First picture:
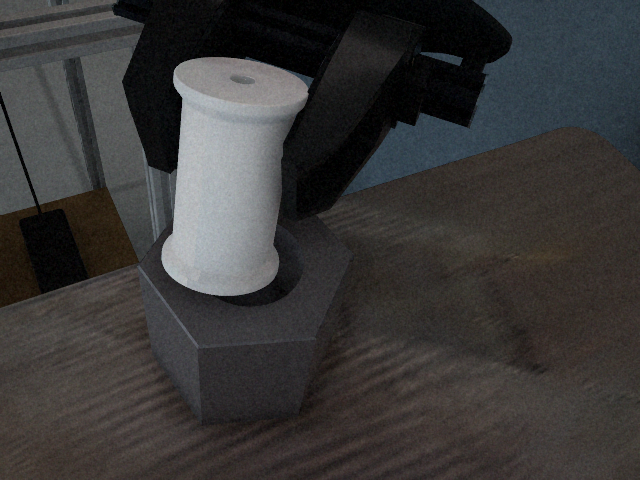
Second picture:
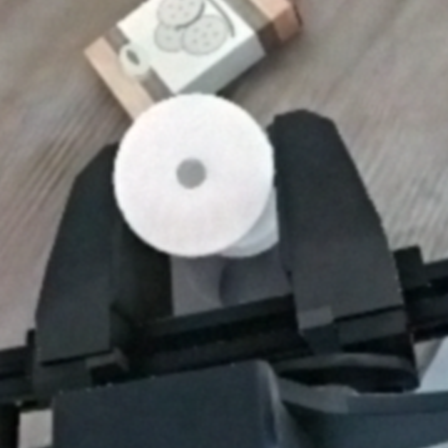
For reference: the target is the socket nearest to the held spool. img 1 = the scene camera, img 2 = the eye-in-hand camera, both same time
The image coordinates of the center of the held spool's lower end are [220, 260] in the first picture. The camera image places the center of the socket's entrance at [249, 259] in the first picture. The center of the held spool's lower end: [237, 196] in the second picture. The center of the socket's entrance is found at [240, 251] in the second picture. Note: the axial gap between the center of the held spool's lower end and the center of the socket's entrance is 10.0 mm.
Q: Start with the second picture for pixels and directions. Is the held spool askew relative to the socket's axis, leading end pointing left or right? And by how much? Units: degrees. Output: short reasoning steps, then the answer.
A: Leading end at [237, 196]
30 mm back along its center line: [212, 184]
If it were straight, that would be at [196, 140]
The difference has a component of 14.6 px right
At about 4.55 px/mm, that's 14.6 / 4.55 = 3.2 mm
Its back end leans asin(3.2 / 30) = 6° that way, so its leading end points left
Answer: Left, 6 deg
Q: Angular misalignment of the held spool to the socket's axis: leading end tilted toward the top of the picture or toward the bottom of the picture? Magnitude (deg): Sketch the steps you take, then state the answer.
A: Leading end at [237, 196]
30 mm back along its center line: [212, 184]
If it were straight, that would be at [196, 140]
The difference has a component of 42.2 px toward the bottom of the picture
At about 4.25 px/mm, that's 42.2 / 4.25 = 9.9 mm
Its back end leans asin(9.9 / 30) = 19° that way, so its leading end points toward the top of the picture
Answer: Up, 19 deg
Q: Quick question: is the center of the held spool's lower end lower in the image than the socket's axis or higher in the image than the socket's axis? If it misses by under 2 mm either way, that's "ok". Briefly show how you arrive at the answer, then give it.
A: Leading end at [237, 196], socket at [240, 251]
Gap along the axis ≈ 10.0 mm
Pushed straight in, it lands at [248, 211]
Its miss has a component of 38.9 px toward the top of the picture
Scale that way ≈ 3.6 px/mm
Offset = 38.9 / 3.6 = 10.8 mm
Answer: Higher
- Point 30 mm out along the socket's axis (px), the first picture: [253, 187]
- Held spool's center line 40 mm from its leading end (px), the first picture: [238, 117]
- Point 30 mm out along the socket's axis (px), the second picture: [200, 206]
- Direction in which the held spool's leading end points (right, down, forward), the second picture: [0.16, 0.04, 0.99]
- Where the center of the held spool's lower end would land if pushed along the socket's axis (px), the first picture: [220, 282]
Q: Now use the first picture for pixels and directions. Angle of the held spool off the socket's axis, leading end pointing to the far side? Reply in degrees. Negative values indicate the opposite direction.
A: -20
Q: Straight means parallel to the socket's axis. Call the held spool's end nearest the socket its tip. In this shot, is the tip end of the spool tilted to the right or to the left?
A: It's tilted to the left.
